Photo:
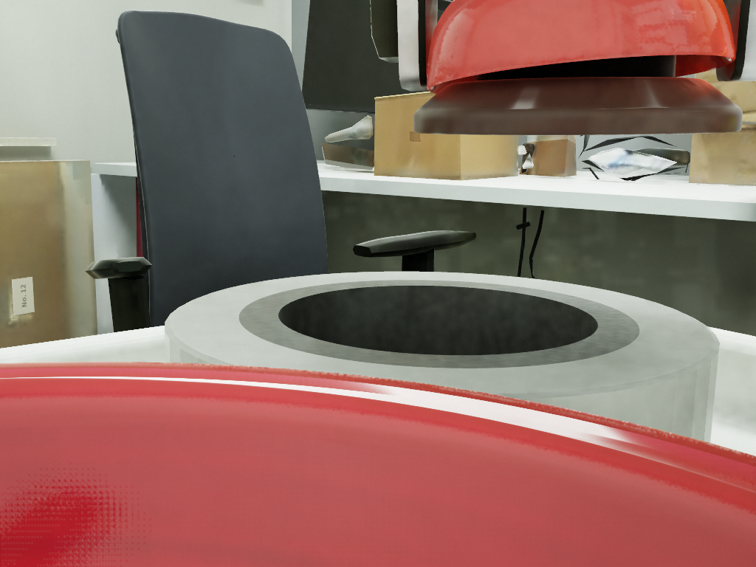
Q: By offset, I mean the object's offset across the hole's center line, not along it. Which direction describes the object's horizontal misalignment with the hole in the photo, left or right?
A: Right
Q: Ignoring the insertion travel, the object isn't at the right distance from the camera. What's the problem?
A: It's too far from the camera.
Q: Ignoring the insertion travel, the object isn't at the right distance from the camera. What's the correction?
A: Bring it closer to the camera.
